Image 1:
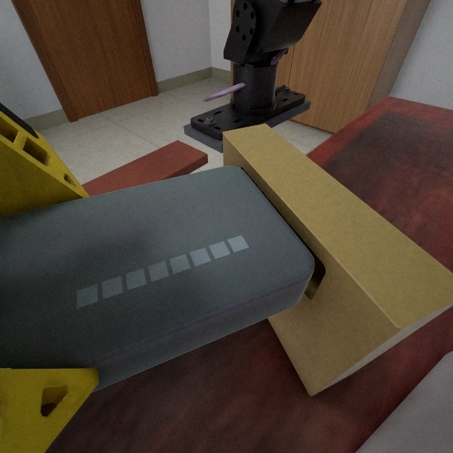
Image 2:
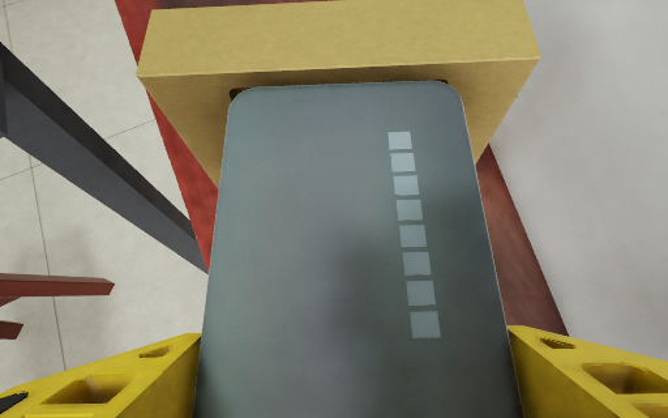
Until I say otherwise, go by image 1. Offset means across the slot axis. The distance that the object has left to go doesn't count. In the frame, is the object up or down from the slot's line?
It's up from the line in the frame.

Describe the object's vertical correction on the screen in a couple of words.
Move it down

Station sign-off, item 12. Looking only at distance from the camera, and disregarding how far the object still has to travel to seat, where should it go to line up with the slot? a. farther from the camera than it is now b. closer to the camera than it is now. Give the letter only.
a

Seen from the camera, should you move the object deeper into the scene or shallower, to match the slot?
Deeper

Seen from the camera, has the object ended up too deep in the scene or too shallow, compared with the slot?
Too shallow
